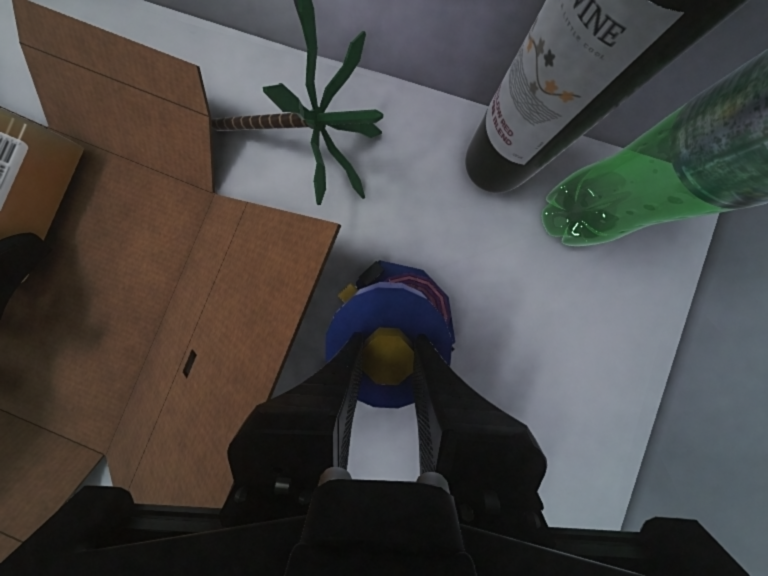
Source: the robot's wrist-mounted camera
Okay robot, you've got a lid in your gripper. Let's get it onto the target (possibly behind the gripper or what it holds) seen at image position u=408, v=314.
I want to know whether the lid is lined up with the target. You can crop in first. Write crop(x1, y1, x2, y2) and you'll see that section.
crop(290, 240, 490, 440)
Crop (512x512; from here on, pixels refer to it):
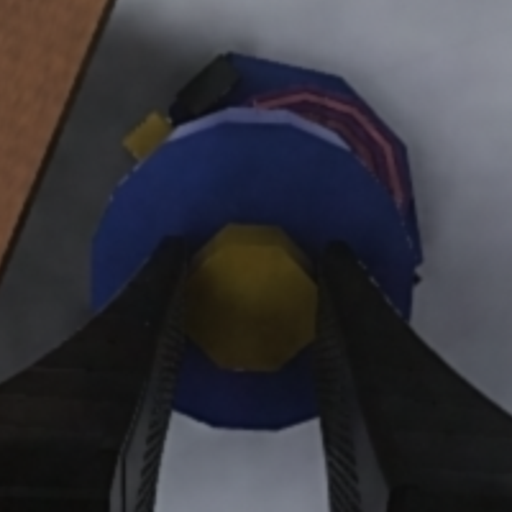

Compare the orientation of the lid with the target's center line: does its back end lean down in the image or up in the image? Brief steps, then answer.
Leading end at (252, 241)
30 mm back along its center line: (251, 289)
If it were straight, that would be at (252, 267)
The difference has a component of 22.4 px down in the image
At about 4.75 px/mm, that's 22.4 / 4.75 = 4.7 mm
Its back end leans asin(4.7 / 30) = 9° that way, so its leading end points up in the image
Final answer: Down

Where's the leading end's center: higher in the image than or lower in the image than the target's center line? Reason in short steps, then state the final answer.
Leading end at (252, 241), target at (302, 191)
Gap along the axis ≈ 15.3 mm
Pushed straight on, it lands at (252, 231)
Its miss has a component of 40.2 px down in the image
Scale that way ≈ 3.47 px/mm
Offset = 40.2 / 3.47 = 11.6 mm
Final answer: Lower
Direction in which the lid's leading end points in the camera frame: [0.03, -0.14, 0.99]
